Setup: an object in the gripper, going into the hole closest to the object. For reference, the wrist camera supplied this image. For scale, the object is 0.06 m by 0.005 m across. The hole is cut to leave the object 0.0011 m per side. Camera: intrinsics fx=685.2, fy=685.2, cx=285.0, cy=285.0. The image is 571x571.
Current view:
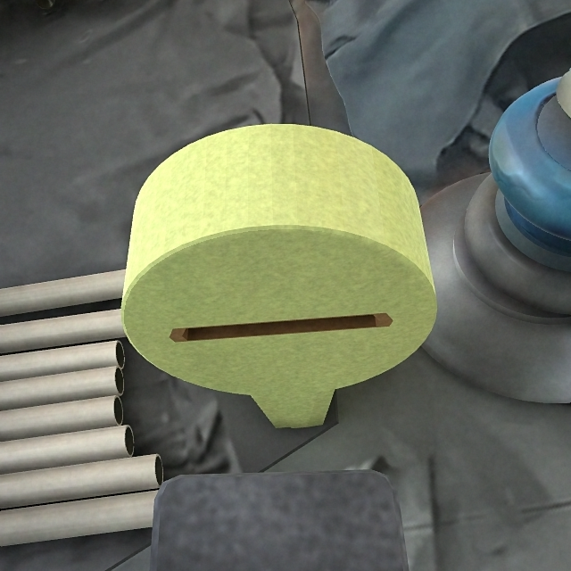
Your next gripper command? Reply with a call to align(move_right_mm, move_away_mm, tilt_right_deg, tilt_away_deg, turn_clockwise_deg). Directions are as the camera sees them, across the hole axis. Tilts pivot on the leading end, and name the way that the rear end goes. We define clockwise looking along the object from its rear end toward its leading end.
align(1.9, 14.9, -1, 0, -8)

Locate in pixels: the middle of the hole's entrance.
[279, 327]

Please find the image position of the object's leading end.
[276, 471]

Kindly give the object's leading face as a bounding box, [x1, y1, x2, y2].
[165, 466, 384, 477]

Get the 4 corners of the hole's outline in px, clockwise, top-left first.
[180, 329], [379, 314], [379, 326], [185, 340]

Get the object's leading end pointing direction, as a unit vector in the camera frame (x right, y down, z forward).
[-0.04, -0.81, 0.58]

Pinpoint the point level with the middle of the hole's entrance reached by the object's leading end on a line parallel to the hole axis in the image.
[272, 301]

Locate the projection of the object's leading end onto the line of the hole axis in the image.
[284, 491]
